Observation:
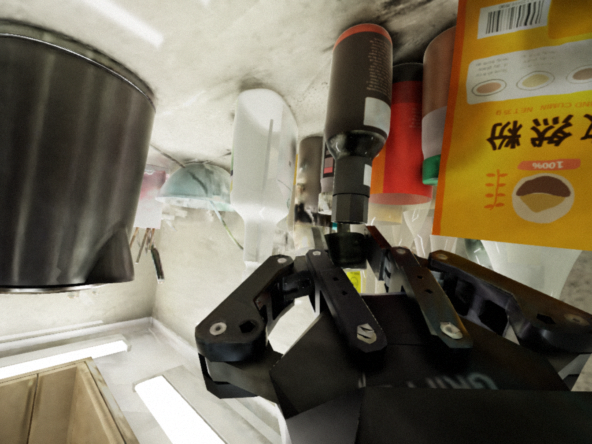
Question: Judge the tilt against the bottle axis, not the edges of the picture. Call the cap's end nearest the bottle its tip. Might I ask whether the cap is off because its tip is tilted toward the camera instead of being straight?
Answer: No
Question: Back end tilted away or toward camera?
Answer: toward
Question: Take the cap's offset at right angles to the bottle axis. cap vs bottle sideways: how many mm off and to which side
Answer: 5.3 mm, left
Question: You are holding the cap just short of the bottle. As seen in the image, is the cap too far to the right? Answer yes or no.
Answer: No
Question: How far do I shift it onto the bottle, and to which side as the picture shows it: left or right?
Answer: 5.3 mm to the right
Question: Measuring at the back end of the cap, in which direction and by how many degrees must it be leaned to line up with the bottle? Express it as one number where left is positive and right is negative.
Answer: +8°
